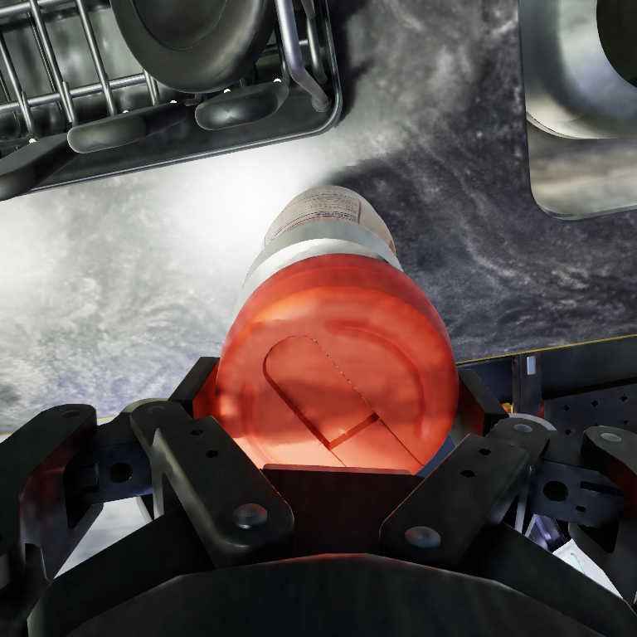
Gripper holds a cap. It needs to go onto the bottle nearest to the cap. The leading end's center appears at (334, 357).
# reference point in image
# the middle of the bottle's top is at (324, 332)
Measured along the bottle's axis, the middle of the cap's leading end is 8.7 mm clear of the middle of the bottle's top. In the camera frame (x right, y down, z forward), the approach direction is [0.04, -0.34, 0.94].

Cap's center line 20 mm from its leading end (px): (334, 387)
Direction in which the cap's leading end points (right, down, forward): [0.03, -0.39, 0.92]
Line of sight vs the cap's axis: 27.5°
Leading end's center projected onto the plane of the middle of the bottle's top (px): (334, 347)
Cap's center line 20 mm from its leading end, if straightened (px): (333, 384)

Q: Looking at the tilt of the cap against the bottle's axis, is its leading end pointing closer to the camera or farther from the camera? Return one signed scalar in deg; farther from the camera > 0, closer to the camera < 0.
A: -3.0

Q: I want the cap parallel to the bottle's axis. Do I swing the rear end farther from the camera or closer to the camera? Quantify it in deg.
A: 3.0° closer

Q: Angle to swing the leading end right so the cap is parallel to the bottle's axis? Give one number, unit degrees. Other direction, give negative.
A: 1.2

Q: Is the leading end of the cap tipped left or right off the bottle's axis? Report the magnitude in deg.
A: 1.2° left

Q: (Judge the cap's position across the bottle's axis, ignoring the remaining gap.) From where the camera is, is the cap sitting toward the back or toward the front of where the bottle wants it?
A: back
